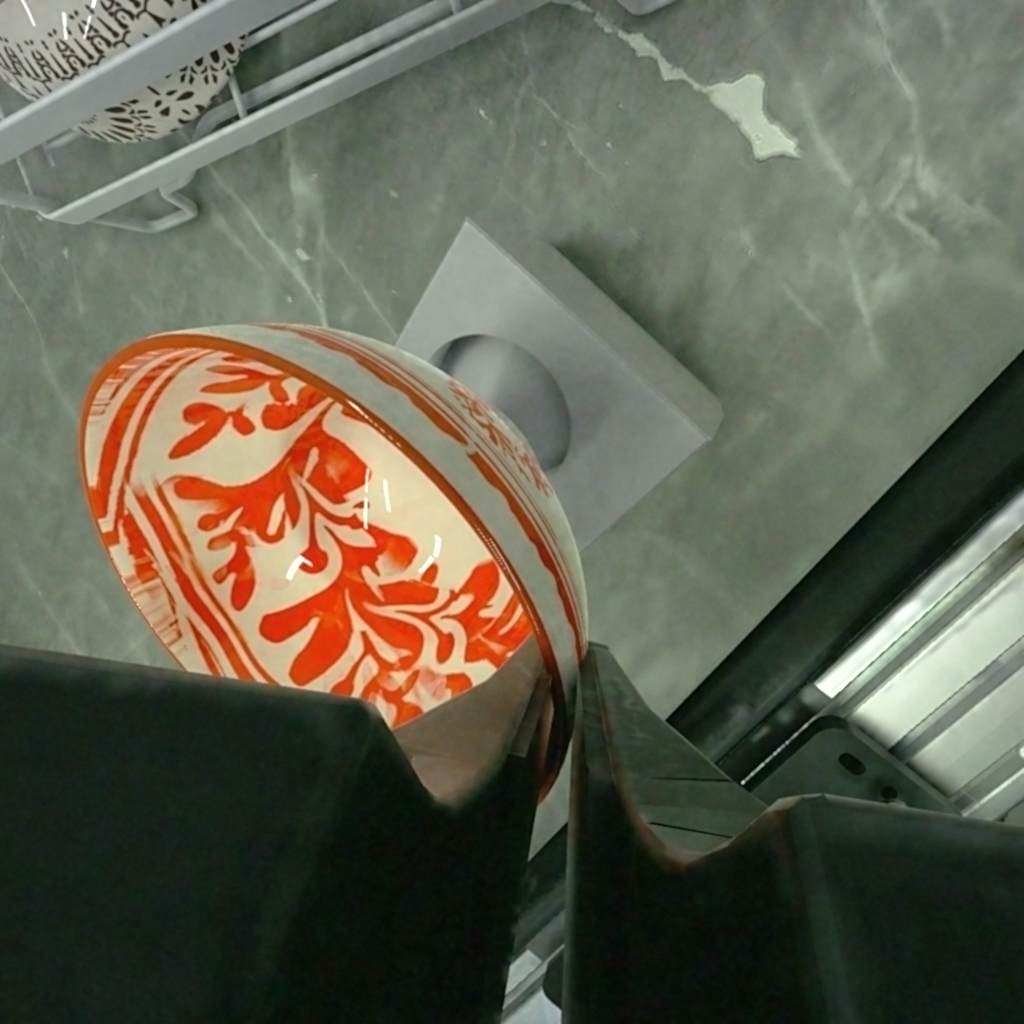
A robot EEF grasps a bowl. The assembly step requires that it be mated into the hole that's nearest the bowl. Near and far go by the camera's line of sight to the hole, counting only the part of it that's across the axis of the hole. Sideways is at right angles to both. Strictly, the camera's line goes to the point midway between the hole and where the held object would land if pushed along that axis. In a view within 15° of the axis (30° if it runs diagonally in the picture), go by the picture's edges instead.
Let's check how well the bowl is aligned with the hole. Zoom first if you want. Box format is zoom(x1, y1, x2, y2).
zoom(290, 180, 800, 690)
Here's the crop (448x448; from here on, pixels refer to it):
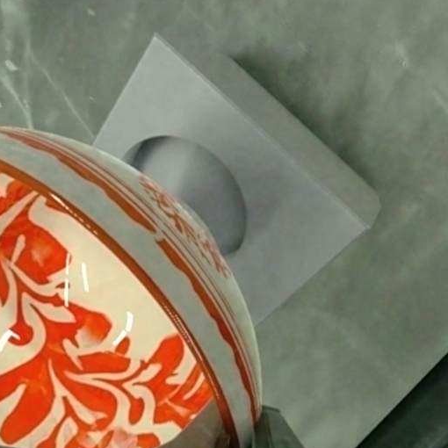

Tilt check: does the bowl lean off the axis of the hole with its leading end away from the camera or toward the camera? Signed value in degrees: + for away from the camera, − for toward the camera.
-2.6

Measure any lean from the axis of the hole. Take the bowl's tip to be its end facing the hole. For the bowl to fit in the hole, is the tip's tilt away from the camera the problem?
No

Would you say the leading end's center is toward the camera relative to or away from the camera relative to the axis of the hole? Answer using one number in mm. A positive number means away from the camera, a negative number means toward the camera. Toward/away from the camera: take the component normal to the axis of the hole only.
-12.5

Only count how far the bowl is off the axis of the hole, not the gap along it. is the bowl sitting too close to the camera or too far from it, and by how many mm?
too close to the camera, 12.5 mm
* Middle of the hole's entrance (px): (177, 208)
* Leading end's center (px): (152, 256)
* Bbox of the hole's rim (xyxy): [113, 135, 246, 273]
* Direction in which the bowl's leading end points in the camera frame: [0.47, -0.51, 0.73]
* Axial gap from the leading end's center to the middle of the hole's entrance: 41.8 mm
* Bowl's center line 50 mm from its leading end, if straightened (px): (51, 353)
